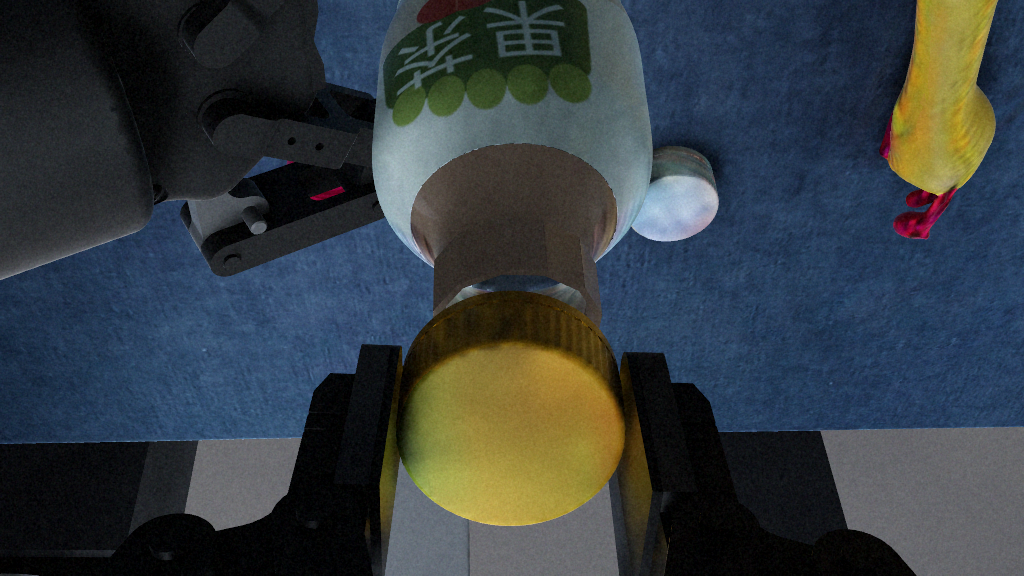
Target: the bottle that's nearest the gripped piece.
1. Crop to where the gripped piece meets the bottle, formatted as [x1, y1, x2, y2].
[250, 70, 710, 530]
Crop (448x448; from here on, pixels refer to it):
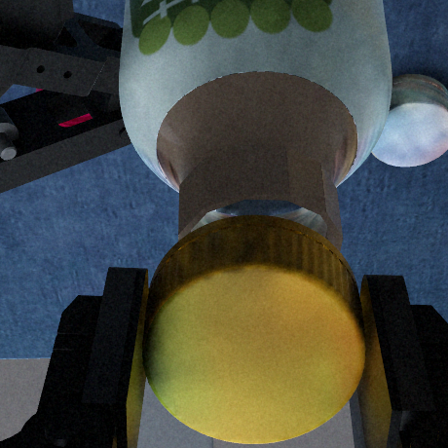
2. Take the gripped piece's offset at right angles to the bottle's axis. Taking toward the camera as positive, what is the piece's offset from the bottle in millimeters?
5.8 mm
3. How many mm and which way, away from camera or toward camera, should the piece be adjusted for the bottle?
5.8 mm away from the camera.
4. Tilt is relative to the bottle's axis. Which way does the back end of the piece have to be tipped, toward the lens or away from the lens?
Away from the lens
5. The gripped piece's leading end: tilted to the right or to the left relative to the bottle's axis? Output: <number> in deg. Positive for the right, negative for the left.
1
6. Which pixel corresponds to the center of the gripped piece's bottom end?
[253, 306]
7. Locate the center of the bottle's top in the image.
[259, 250]
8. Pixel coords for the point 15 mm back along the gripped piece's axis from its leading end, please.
[254, 354]
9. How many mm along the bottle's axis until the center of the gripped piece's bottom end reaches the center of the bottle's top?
18.2 mm
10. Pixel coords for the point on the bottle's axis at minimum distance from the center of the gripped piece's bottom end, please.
[263, 324]
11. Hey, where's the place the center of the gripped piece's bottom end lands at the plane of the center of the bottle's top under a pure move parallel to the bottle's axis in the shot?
[250, 232]
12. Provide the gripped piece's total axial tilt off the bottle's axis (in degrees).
20°
